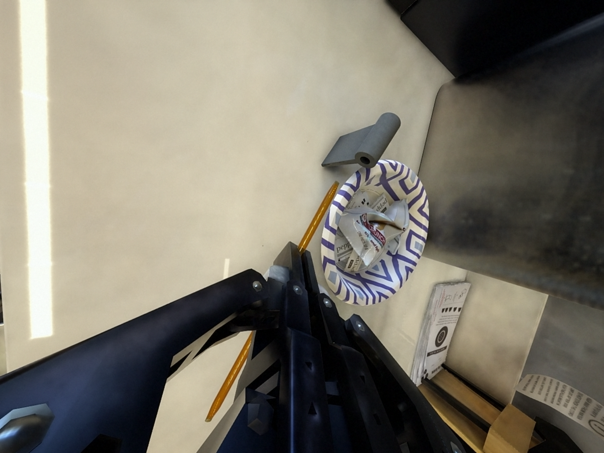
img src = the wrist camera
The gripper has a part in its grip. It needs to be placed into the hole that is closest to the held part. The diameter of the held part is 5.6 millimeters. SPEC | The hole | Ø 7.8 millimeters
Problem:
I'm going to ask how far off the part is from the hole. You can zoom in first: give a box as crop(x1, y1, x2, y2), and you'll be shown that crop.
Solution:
crop(290, 100, 410, 220)
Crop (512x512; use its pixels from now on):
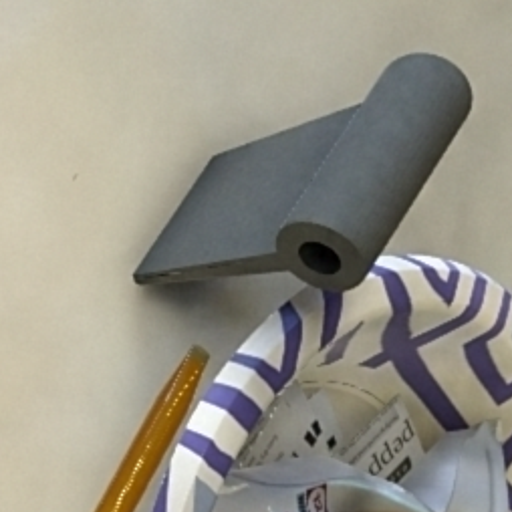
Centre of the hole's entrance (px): [319, 258]
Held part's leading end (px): [201, 350]
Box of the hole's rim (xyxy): [298, 241, 341, 274]
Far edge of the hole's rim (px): [311, 269]
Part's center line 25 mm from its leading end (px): [127, 487]
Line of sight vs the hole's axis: 56 degrees
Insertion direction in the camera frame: [0.55, -0.83, 0.12]
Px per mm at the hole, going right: 5.9
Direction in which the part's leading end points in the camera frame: [0.48, -0.87, 0.07]
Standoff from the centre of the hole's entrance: 27.4 mm
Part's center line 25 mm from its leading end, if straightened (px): [116, 479]
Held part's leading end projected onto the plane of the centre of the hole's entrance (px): [289, 215]
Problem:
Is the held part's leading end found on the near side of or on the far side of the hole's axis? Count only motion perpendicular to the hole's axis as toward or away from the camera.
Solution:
Near side
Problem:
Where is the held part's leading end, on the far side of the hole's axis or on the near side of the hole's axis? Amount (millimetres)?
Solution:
Near side, 5.7 mm
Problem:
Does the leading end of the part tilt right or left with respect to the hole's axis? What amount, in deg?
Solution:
Left, 4 degrees
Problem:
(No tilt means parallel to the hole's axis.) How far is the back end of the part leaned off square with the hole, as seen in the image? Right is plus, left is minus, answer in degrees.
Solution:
4°
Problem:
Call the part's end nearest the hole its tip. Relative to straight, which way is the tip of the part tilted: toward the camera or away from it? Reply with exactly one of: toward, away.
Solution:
toward
